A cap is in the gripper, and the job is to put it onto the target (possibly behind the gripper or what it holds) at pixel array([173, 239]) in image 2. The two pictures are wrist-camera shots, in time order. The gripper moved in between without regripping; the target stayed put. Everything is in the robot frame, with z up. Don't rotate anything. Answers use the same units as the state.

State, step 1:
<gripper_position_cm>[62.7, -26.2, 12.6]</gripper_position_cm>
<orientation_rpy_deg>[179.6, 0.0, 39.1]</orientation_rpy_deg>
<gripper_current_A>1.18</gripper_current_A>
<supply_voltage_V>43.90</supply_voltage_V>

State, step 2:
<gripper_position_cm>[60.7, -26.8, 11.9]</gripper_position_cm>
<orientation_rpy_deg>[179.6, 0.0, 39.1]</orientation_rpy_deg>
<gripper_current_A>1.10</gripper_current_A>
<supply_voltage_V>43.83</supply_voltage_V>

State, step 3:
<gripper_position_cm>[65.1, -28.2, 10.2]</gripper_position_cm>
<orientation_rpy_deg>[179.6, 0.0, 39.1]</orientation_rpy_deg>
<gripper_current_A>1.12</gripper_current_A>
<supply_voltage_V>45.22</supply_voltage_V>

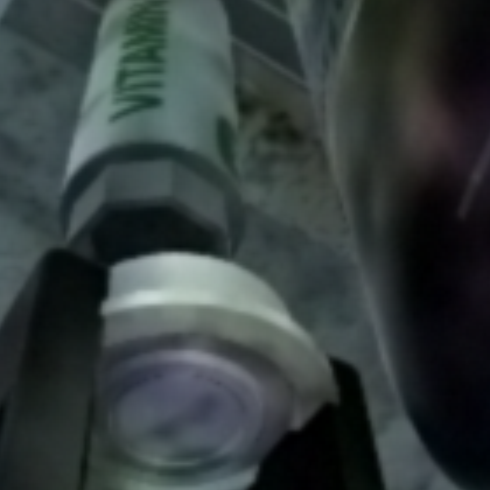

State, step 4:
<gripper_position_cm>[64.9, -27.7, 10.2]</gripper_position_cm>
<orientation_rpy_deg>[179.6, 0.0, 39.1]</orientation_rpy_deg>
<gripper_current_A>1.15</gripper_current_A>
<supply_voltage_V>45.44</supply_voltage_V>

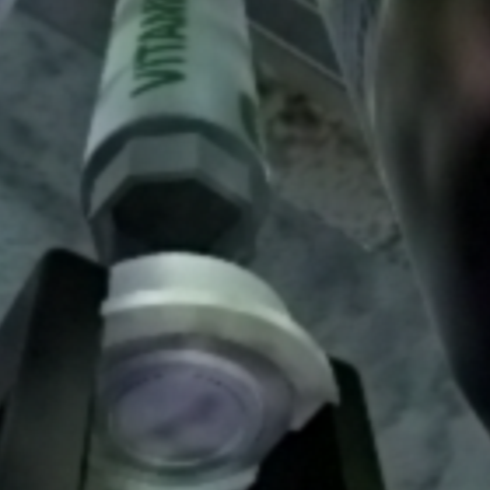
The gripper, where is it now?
[64.9, -27.7, 10.2]

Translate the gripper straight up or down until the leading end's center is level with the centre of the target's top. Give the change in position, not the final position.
[0.0, 0.0, -1.9]

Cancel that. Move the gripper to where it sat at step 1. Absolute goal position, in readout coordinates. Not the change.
[62.7, -26.2, 12.6]

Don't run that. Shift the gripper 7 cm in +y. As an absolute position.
[64.9, -20.7, 10.2]
